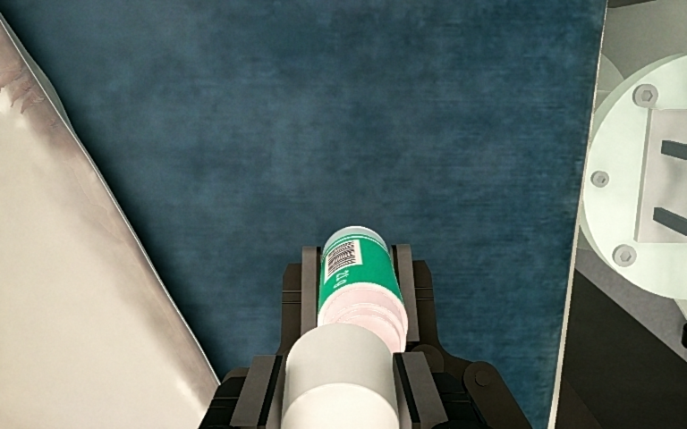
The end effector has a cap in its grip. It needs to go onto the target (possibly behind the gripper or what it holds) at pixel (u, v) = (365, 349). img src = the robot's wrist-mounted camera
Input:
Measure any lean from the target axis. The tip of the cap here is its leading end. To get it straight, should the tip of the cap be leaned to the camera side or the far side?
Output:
Lean it 9° to the far side.
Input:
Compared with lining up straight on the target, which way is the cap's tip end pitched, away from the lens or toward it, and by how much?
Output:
Toward the lens, 9°
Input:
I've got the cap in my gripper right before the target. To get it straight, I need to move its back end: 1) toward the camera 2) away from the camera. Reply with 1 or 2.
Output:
1
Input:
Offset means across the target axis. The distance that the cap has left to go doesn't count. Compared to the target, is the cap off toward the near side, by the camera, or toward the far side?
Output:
Toward the near side, 1.0 mm.
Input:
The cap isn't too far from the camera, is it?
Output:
No, it isn't.
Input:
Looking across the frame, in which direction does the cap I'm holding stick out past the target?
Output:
To the left.
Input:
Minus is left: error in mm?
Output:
-6.8 mm
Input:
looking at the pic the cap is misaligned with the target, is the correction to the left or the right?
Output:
to the right
